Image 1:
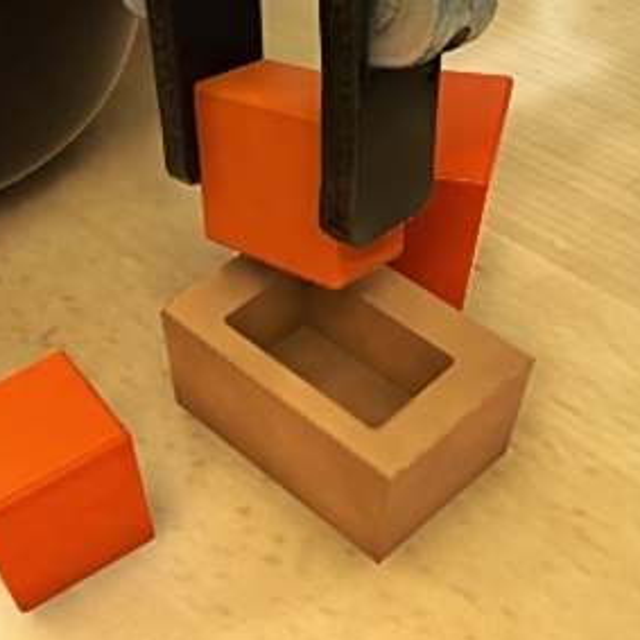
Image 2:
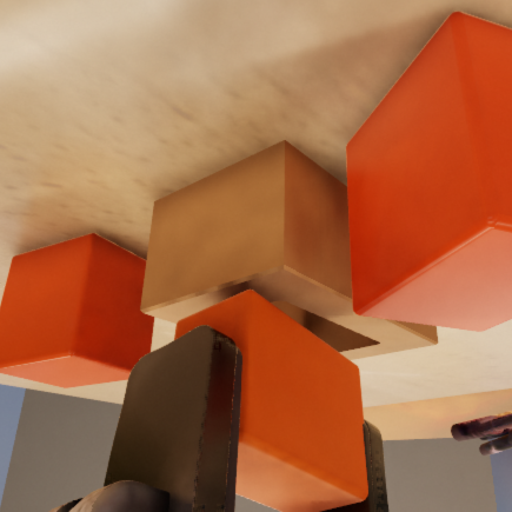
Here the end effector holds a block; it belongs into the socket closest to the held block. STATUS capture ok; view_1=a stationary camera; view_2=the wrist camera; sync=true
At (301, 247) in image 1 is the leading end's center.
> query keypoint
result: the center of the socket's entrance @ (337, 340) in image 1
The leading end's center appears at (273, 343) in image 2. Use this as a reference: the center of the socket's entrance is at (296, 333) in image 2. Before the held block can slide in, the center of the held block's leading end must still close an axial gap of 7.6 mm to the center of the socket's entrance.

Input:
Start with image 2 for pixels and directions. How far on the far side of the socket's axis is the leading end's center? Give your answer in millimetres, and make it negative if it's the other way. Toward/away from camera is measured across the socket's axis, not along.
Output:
-17.8
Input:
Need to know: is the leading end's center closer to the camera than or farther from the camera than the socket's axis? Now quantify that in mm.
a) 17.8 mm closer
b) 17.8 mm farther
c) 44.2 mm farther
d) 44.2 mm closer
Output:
a
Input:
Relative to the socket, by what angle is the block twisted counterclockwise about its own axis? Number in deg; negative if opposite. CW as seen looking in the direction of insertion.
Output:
0
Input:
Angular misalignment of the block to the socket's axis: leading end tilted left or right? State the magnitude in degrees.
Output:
Right, 1 deg
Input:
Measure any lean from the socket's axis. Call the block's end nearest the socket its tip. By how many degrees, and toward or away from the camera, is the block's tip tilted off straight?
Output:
15 degrees, away from the camera.
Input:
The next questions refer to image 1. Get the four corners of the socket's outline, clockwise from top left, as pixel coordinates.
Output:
(220, 320), (304, 260), (459, 361), (374, 431)
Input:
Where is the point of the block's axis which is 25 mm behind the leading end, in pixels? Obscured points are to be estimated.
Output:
(296, 105)
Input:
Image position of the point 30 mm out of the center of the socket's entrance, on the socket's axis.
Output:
(343, 200)
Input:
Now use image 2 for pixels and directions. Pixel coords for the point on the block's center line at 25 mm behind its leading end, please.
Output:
(269, 469)
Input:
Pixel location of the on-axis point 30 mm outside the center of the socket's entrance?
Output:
(297, 469)
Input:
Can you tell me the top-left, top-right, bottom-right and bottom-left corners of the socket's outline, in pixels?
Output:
(199, 321), (280, 299), (383, 343), (308, 358)
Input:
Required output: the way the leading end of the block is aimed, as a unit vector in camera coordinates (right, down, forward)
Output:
[0.01, -0.74, 0.67]
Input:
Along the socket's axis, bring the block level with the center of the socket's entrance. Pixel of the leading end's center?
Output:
(274, 308)
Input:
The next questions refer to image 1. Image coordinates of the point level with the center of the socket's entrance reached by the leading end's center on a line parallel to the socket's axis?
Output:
(300, 279)
